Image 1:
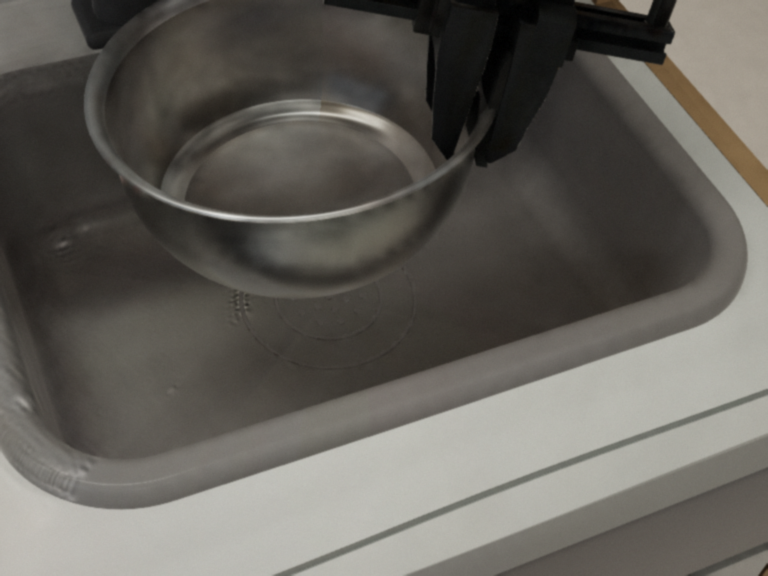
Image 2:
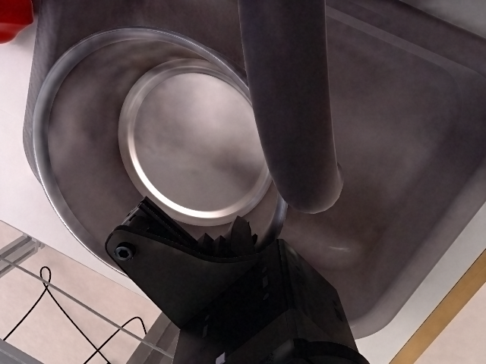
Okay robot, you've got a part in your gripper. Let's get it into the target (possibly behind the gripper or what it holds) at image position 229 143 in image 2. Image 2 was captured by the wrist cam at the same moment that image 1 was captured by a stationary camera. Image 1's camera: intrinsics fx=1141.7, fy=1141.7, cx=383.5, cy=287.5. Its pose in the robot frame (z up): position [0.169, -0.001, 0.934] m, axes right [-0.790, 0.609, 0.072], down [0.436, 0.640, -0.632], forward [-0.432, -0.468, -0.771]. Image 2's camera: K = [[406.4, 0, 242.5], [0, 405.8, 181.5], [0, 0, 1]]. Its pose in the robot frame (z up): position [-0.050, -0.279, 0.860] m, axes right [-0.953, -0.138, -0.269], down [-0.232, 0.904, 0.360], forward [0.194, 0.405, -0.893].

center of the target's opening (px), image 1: (335, 180)
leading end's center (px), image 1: (301, 200)
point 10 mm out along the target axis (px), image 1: (336, 159)
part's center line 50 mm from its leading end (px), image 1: (293, 77)
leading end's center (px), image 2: (197, 145)
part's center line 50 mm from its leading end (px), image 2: (149, 172)
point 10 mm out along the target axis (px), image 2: (223, 148)
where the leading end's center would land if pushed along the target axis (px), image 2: (199, 143)
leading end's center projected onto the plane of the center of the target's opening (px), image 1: (301, 208)

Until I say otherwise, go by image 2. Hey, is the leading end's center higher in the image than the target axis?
no

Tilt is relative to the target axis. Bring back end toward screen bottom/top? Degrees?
Toward screen bottom, 3.2°

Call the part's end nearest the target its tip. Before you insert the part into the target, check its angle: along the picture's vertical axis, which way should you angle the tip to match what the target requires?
Up
